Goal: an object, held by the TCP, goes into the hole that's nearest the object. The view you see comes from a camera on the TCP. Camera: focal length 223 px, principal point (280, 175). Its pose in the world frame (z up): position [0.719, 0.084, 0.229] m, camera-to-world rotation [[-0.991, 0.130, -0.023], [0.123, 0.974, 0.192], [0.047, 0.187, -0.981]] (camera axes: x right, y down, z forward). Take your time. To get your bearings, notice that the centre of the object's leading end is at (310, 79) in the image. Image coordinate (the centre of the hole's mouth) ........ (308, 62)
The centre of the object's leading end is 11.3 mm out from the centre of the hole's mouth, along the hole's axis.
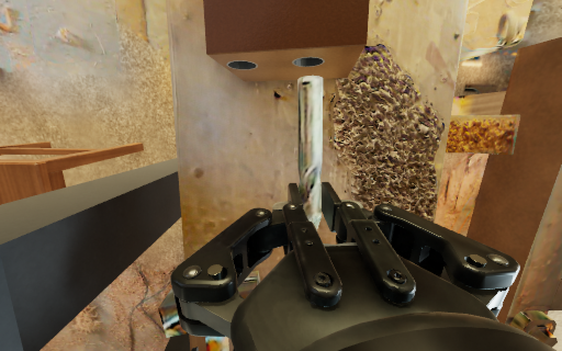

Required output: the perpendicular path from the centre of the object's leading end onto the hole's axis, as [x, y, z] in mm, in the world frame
[1.8, -0.2, 0.4]

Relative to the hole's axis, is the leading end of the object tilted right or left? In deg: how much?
1° left

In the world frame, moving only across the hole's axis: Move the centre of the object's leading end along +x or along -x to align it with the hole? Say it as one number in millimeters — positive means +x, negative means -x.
1.8

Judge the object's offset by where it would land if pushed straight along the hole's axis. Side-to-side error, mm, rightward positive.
1.7 mm
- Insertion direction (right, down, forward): [0.00, -0.98, -0.19]
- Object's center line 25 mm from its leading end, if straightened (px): (309, 115)
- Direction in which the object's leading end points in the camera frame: [-0.01, -0.99, -0.12]

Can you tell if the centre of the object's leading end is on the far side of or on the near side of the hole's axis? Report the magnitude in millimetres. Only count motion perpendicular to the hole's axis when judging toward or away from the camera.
Can't tell exactly from this view: somewhere between 5.0 mm to the near side and 6.0 mm to the far side. I'd look again from closer, or from another side.
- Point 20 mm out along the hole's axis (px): (307, 92)
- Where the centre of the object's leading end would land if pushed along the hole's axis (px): (310, 62)

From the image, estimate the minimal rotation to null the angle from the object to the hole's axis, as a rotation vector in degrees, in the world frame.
[-4, 0, 0]

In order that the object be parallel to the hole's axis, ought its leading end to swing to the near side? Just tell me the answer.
Yes

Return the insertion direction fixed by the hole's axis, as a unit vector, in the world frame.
[-0.12, -0.99, 0.00]
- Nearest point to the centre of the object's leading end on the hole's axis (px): (307, 79)
